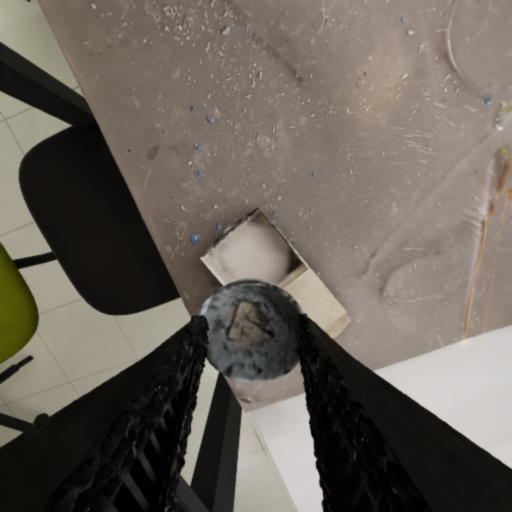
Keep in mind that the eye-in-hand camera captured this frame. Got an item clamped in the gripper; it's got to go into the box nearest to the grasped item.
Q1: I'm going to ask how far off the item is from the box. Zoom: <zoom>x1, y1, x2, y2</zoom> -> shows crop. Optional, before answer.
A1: <zoom>120, 170, 360, 410</zoom>
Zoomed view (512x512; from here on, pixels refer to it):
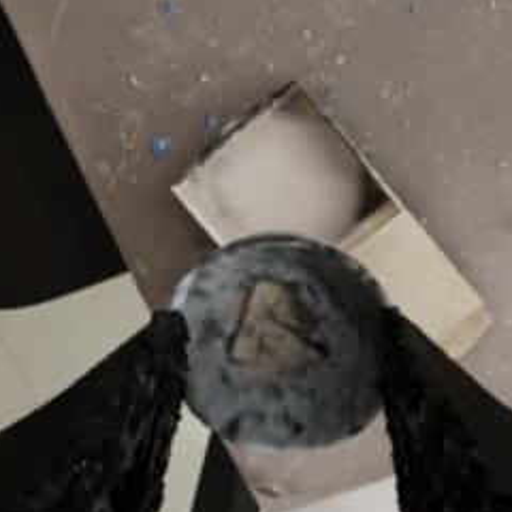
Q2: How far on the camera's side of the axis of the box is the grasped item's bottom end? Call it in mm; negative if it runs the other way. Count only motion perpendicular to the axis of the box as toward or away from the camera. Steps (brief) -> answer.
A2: Leading end at [281, 324], box at [288, 200]
Gap along the axis ≈ 33.6 mm
Pushed straight in, it lands at [285, 270]
Its miss has a component of 70.1 px away from the camera
Scale that way ≈ 3.02 px/mm
Offset = 70.1 / 3.02 = 23.2 mm
=> -23.2
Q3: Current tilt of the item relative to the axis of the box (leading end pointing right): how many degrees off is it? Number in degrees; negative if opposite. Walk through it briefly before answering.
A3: Leading end at [281, 324]
10 mm back along its center line: [280, 343]
If it were straight, that would be at [279, 347]
The difference has a component of 0.0 px right
At about 4.47 px/mm, that's 0.0 / 4.47 = 0.0 mm
Its rear end leans asin(0.0 / 10) = 0° that way
=> 0
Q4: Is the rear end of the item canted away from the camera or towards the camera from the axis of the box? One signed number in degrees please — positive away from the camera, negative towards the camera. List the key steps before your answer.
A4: If it were straight, the item would be seen about 29° from end-on
It's seen about 24° from end-on
Its rear end leans 29 - 24 = 5° towards the camera, so its leading end points away from the camera
=> -5
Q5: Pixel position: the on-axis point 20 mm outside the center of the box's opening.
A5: [287, 218]
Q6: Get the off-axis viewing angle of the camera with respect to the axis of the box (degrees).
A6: 14
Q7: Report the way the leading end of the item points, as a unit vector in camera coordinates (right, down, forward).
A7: [0.01, -0.10, 0.99]
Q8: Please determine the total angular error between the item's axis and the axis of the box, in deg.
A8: 5
